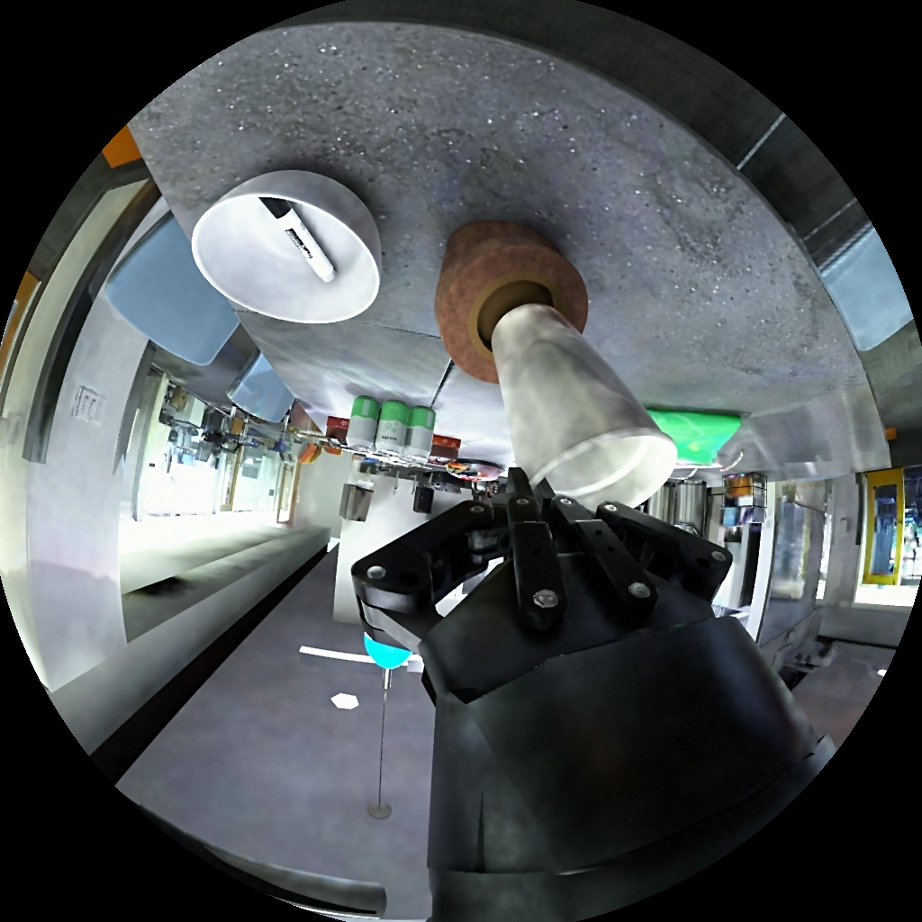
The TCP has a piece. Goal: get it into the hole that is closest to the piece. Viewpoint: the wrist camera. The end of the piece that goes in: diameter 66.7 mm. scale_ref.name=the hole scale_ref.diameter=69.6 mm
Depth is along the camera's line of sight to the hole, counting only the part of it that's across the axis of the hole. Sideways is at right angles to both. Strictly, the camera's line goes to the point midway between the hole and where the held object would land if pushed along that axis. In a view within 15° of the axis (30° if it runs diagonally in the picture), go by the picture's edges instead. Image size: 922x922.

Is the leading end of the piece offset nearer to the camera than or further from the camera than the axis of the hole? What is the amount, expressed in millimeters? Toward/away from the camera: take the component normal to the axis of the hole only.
Further, 16.9 mm

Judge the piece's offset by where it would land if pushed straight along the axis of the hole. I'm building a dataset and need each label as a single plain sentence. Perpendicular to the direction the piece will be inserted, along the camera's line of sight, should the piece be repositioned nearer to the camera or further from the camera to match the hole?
It should be repositioned nearer to the camera.

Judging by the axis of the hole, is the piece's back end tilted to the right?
No
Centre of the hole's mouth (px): (519, 320)
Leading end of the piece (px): (530, 337)
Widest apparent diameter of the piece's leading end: 78 px
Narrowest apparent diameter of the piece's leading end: 64 px
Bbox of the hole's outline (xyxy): [477, 280, 559, 357]
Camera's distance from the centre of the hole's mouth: 26.8 cm
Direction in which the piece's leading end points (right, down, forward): [-0.13, -0.79, 0.61]
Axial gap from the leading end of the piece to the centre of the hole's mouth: 3.4 mm
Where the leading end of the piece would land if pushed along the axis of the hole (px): (528, 335)
